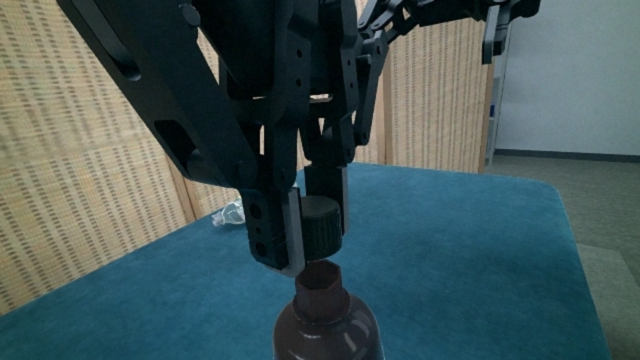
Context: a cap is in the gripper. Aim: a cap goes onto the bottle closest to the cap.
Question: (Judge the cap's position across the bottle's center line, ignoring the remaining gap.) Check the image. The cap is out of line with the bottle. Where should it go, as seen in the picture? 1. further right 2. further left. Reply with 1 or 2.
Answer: 1
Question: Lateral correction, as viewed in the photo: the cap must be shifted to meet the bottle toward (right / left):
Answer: Right
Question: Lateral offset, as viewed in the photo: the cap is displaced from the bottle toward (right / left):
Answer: Left
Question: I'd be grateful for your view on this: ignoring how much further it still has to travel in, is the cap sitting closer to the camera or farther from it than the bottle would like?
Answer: closer
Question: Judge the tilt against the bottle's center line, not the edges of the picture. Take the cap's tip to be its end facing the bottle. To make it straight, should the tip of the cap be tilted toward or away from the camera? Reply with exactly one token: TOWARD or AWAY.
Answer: AWAY
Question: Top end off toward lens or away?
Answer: away
